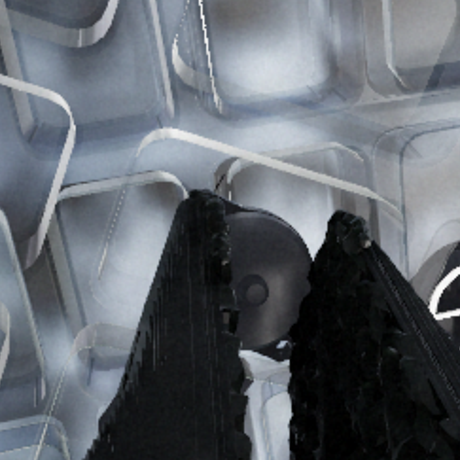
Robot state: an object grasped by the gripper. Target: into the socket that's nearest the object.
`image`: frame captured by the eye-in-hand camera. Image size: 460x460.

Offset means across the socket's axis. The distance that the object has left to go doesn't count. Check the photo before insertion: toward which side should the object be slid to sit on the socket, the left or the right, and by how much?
The right, 2.9 mm
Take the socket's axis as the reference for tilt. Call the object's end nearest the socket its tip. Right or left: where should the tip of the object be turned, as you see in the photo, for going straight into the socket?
right
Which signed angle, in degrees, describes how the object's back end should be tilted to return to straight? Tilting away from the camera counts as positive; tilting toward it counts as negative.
+9°
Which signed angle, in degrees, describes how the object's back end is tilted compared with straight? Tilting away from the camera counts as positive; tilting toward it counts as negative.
-9°
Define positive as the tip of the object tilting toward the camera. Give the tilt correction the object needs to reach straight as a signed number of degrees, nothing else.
9
